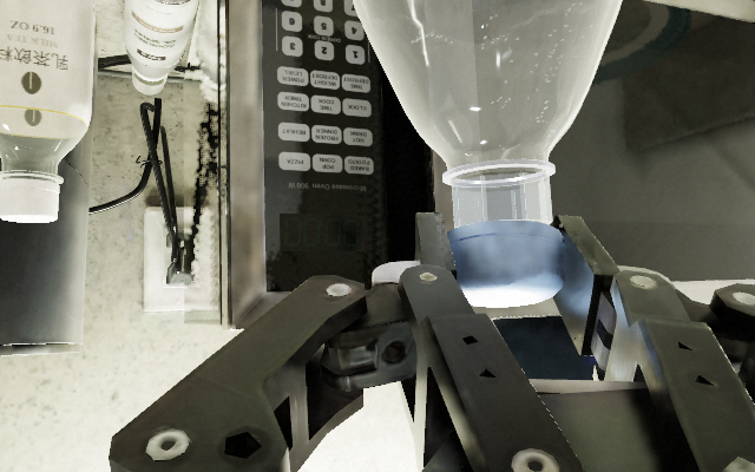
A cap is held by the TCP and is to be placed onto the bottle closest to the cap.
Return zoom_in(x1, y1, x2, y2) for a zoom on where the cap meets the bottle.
zoom_in(430, 160, 640, 370)
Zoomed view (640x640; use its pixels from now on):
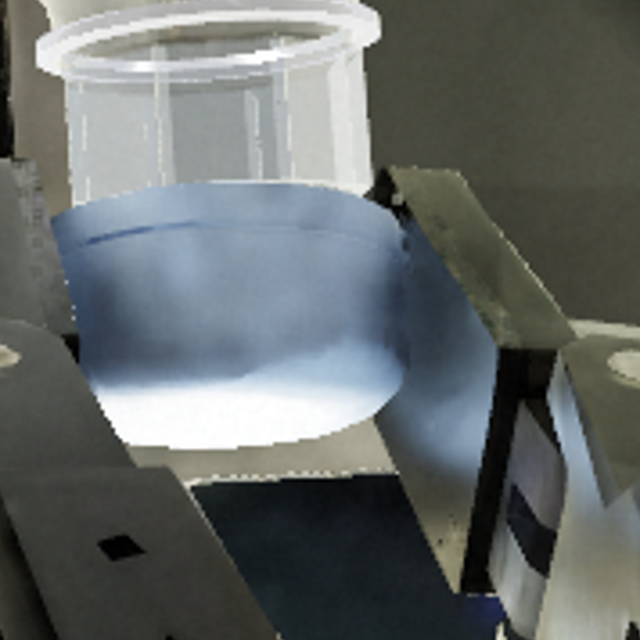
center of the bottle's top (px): (217, 203)
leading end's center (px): (208, 239)
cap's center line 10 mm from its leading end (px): (214, 348)
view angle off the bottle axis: 83°
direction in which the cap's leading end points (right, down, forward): [0.02, -0.95, 0.32]
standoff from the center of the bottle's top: 3.1 mm
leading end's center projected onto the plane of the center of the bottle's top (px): (206, 204)
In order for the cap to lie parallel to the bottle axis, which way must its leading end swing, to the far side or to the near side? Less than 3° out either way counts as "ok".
near side
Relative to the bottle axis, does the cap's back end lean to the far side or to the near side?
near side
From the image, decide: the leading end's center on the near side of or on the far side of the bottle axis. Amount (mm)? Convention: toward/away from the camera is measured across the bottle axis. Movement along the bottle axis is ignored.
Unclear from this view: probably between 3.0 mm to the near side and 9.0 mm to the far side. A closer look or another angle would help.
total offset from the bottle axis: 0.9 mm
